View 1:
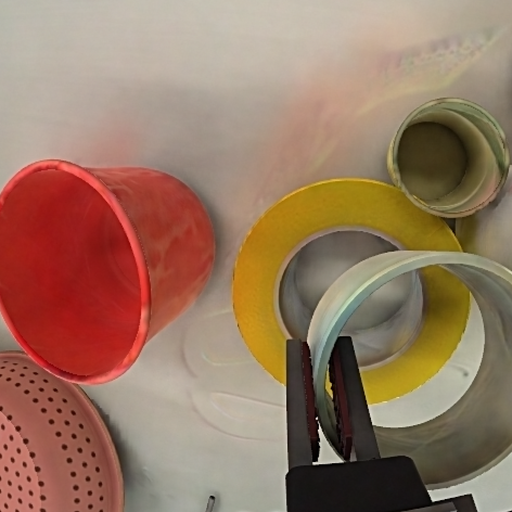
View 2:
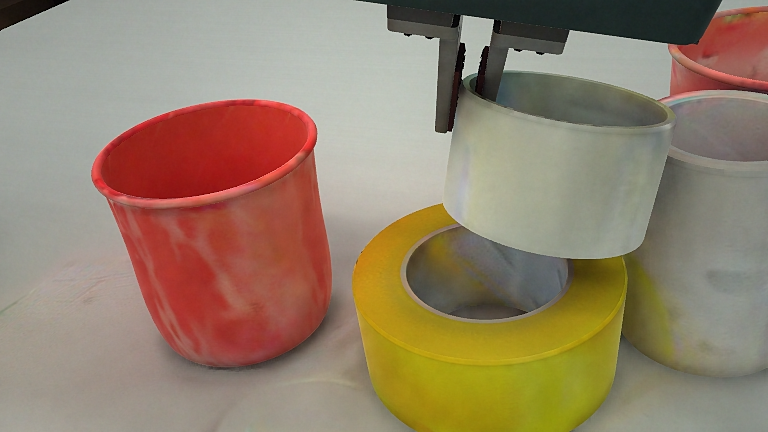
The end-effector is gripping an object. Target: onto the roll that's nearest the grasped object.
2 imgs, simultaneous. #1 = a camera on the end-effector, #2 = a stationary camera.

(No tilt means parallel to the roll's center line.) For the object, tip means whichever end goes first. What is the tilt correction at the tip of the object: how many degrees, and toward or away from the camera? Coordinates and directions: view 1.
10° toward the camera

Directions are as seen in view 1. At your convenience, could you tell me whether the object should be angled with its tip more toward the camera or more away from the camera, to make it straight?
Toward

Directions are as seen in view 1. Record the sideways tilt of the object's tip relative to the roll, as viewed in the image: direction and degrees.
Left, 11°

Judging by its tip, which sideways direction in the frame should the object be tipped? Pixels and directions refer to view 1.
Right

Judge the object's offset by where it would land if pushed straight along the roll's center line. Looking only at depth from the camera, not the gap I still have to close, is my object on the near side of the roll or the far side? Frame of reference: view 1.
It's on the far side.

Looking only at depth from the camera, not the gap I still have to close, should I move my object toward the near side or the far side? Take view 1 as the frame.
Toward the near side.

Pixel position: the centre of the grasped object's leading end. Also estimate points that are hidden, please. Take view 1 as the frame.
(404, 347)

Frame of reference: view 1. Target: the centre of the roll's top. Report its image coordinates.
(350, 302)

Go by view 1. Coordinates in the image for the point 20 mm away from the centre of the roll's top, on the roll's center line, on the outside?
(348, 315)

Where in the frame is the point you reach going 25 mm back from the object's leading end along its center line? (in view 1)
(420, 361)

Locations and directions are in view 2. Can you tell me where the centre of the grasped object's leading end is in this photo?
(541, 212)

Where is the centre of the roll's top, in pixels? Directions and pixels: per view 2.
(485, 266)

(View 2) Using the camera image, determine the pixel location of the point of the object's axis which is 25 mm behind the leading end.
(552, 160)

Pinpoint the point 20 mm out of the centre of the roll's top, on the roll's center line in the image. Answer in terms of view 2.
(484, 233)

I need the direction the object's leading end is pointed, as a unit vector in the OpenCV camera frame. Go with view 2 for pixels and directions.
[-0.11, 0.91, 0.40]

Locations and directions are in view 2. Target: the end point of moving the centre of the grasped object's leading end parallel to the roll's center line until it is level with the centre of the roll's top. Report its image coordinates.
(540, 279)

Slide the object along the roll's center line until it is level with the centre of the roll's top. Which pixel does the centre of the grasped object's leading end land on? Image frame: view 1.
(398, 318)
